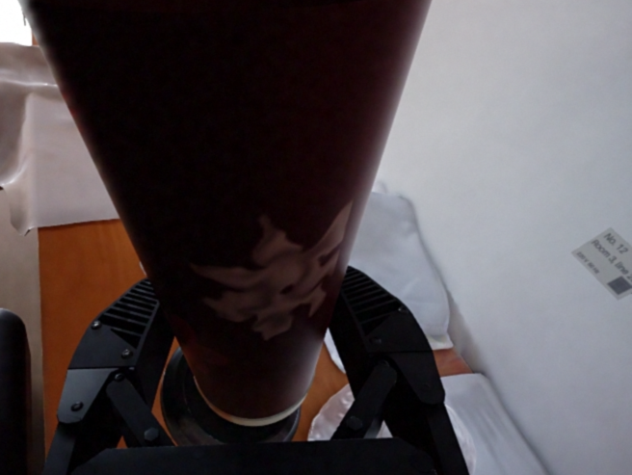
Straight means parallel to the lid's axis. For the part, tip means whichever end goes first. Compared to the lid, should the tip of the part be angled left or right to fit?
Left.
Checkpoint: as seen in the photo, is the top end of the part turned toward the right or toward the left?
left
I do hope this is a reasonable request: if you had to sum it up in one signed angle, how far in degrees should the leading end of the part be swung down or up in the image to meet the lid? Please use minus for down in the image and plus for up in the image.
+4°
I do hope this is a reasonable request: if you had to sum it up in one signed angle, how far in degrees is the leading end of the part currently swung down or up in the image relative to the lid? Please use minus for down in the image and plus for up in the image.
-4°
